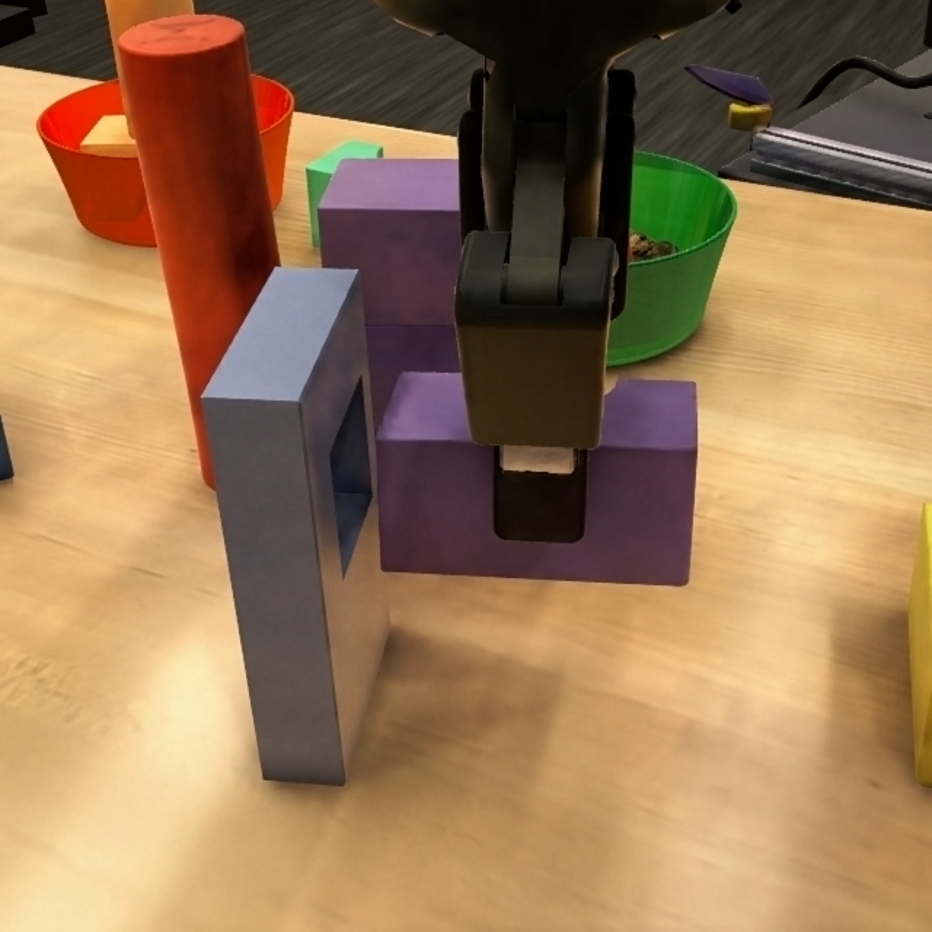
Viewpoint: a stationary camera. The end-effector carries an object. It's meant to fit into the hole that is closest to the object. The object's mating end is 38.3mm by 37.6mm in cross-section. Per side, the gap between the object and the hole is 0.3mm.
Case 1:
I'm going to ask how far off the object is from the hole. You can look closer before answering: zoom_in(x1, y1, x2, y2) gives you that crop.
zoom_in(200, 210, 710, 720)
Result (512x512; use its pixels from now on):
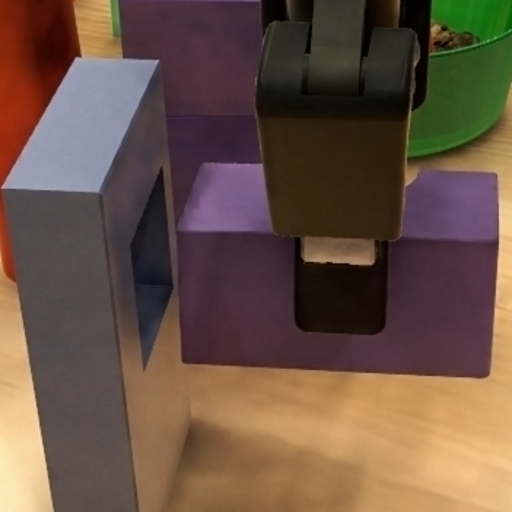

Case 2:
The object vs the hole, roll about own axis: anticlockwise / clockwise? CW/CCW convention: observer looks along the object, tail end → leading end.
Clockwise

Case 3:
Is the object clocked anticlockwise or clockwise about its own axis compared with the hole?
Clockwise

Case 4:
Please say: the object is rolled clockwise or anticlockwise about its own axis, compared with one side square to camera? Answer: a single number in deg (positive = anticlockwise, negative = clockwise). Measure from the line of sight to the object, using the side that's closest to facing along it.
29

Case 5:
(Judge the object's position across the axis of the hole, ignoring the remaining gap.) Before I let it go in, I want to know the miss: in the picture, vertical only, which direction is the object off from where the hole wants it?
Up

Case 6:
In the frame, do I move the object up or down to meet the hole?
down

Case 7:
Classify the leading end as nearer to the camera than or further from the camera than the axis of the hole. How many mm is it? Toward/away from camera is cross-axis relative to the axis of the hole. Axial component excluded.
0 mm

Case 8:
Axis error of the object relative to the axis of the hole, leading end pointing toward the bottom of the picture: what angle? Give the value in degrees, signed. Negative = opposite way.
0

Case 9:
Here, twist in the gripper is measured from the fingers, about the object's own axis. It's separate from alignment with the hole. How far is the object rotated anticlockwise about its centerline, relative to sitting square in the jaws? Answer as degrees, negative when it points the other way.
-5
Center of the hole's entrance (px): x=153, y=267
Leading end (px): x=190, y=261
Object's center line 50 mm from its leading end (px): x=387, y=270
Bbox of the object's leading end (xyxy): [172, 161, 205, 365]
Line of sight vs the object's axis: 80°
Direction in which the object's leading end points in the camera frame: [-0.99, -0.04, 0.12]

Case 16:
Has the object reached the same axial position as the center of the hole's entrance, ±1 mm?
No
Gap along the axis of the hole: 9 mm
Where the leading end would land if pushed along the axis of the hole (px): x=153, y=259
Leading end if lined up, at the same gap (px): x=189, y=269
